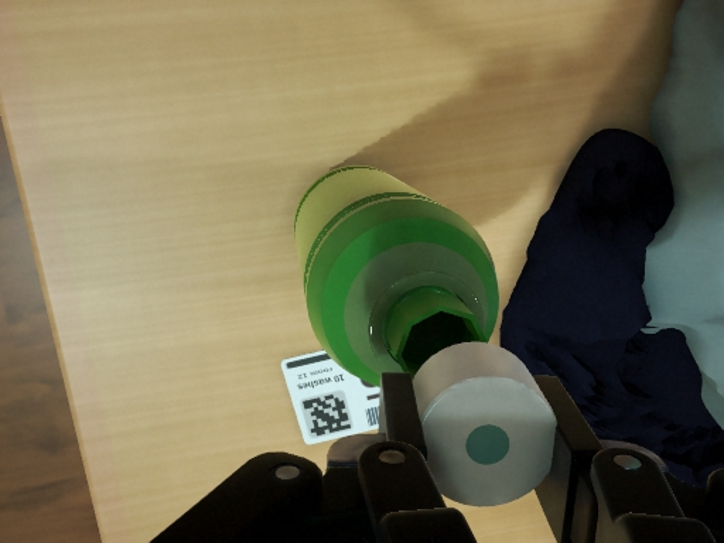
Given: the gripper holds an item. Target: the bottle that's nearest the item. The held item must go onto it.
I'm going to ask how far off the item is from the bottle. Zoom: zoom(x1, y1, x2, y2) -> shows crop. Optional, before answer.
zoom(290, 230, 570, 510)
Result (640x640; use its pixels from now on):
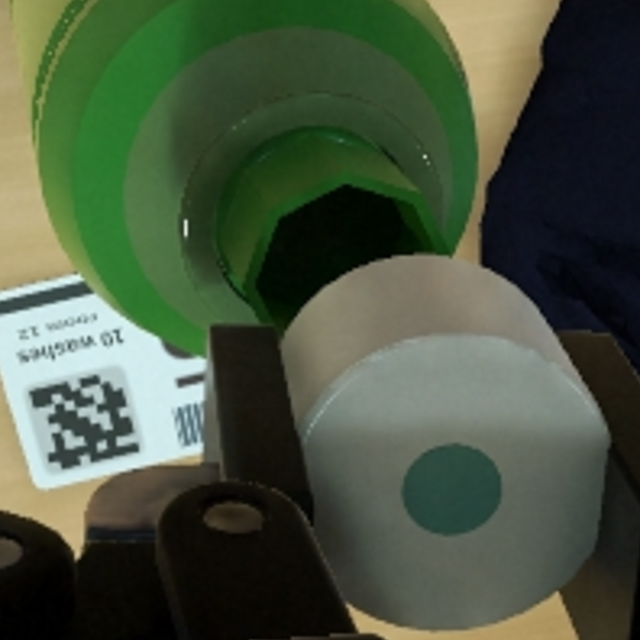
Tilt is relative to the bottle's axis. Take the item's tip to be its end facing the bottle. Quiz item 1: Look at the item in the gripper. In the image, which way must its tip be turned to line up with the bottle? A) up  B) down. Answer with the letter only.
B
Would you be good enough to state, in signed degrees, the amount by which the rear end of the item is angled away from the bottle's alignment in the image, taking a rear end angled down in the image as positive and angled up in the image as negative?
+2°
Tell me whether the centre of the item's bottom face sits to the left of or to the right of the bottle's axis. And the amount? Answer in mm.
right, 2 mm
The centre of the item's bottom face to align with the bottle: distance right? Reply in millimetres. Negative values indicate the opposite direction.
-2
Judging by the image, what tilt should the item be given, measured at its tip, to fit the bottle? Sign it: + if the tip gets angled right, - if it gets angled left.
-6°
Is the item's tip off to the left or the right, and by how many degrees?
The right, 6°
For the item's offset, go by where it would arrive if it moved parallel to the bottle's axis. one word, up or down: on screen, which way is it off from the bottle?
down
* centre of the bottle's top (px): [349, 275]
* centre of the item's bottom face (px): [414, 389]
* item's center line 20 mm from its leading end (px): [450, 486]
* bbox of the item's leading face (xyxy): [267, 251, 560, 521]
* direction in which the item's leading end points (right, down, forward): [-0.02, -0.26, 0.96]
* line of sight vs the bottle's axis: 23°
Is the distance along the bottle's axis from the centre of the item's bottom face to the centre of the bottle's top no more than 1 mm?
no
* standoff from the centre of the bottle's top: 21 mm
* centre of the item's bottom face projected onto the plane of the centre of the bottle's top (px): [364, 315]
